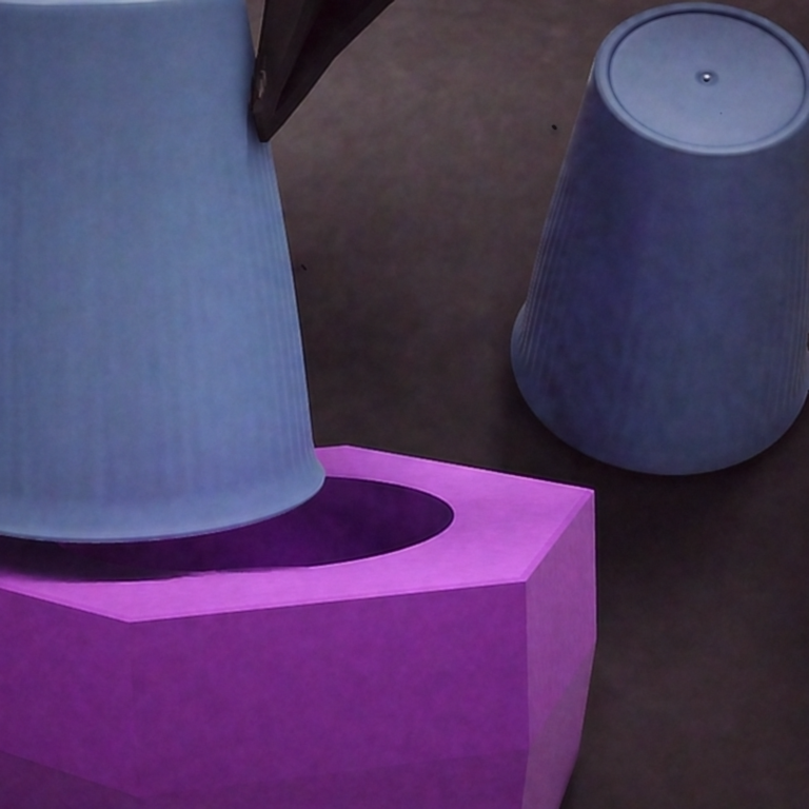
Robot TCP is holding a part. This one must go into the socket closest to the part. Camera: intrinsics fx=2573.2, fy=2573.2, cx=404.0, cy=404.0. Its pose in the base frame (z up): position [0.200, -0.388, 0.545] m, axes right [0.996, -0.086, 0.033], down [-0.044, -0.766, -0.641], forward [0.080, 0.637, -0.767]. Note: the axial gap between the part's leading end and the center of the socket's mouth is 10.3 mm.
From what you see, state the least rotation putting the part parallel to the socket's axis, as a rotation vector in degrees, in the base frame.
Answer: [-3, 0, 0]
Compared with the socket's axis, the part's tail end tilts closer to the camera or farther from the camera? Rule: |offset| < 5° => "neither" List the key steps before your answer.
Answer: If it were straight, the part would be seen about 77° from end-on
It's seen about 74° from end-on
Its tail end leans 77 - 74 = 3° closer to the camera, so its leading end points farther from the camera
So: neither
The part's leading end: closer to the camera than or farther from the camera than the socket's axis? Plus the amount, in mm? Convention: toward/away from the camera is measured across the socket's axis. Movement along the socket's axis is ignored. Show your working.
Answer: Leading end at (132, 487), socket at (253, 520)
Gap along the axis ≈ 10.3 mm
Pushed straight in, it lands at (134, 533)
Its miss has a component of 7.2 px closer to the camera
Scale that way ≈ 1.07 px/mm
Offset = 7.2 / 1.07 = 6.7 mm
So: Closer, 6.7 mm
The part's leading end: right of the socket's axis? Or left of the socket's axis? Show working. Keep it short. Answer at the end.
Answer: Leading end at (132, 487), socket at (253, 520)
Gap along the axis ≈ 10.3 mm
Pushed straight in, it lands at (134, 533)
Its miss has a component of 119.3 px left
Scale that way ≈ 4.55 px/mm
Offset = 119.3 / 4.55 = 26.2 mm
So: Left
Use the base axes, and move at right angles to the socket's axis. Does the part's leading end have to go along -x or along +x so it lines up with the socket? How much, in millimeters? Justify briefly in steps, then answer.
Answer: Move right ≈ 26.2 mm, along [1.00, 0.00, 0.00]
Move farther from the camera ≈ 6.7 mm, along [0.00, 0.78, -0.63]
x: 26.2 × 1.0 + 6.7 × 0.0 = 26.2 mm
So: +x, 26.2 mm
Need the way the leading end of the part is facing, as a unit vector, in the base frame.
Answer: [0.00, -0.59, -0.81]
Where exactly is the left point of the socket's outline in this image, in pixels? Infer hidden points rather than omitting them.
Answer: (50, 529)
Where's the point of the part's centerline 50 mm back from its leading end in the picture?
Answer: (121, 261)
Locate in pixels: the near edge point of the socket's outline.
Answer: (260, 570)
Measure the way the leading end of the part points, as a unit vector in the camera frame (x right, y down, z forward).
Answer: [0.02, 0.97, 0.24]
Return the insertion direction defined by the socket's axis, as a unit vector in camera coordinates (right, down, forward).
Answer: [0.03, 0.98, 0.19]
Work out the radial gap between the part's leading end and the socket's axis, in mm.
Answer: 27.1 mm
